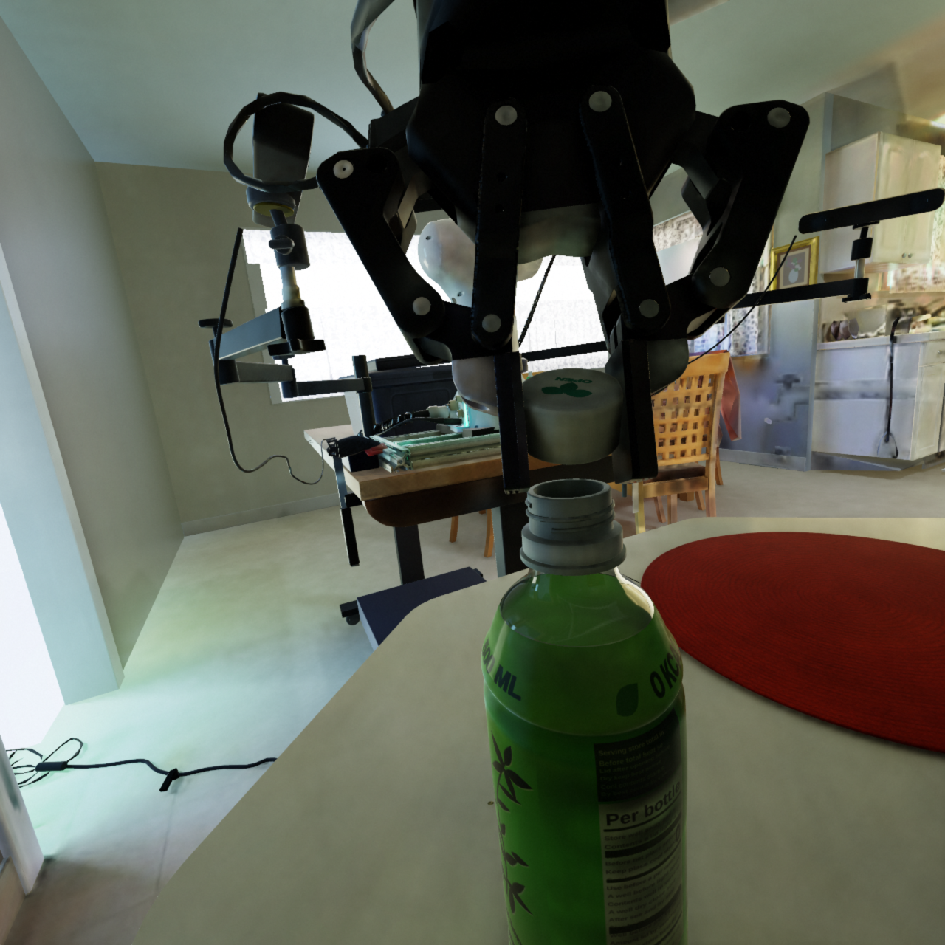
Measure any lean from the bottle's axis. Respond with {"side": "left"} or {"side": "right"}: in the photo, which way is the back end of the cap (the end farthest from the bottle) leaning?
{"side": "right"}
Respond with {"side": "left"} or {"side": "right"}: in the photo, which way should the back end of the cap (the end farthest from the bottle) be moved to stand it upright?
{"side": "left"}
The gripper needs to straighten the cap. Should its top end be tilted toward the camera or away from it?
away
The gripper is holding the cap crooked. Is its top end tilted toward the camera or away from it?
toward
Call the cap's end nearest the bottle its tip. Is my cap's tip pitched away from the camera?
Yes.
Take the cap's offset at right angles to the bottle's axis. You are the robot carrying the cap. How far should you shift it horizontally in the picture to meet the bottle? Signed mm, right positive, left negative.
-1 mm
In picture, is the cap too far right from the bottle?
Yes
